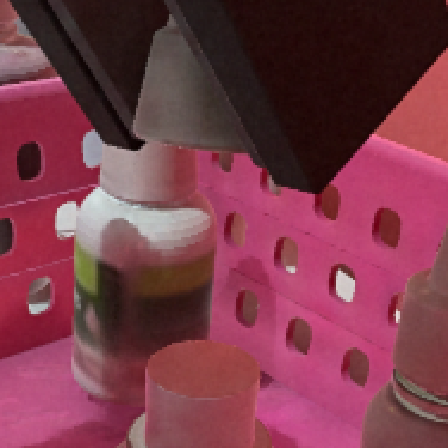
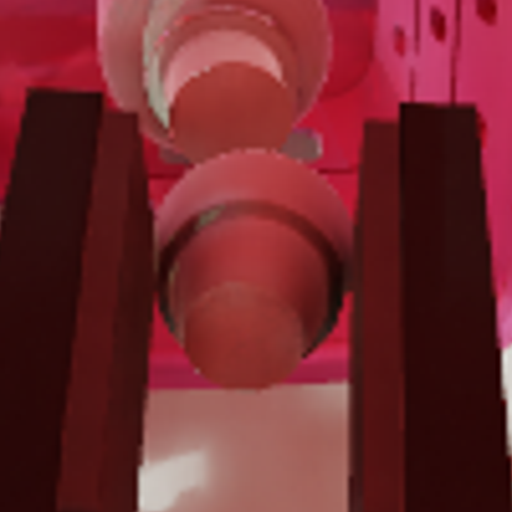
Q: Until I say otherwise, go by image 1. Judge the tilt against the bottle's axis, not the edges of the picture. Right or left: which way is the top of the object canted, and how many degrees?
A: Right, 3 degrees

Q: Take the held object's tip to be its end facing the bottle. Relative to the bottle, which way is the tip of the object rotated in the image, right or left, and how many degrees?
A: Left, 3 degrees

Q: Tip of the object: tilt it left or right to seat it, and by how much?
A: Right by 3°

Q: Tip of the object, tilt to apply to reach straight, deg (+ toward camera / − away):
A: -13°

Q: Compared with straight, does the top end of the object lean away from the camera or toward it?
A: away
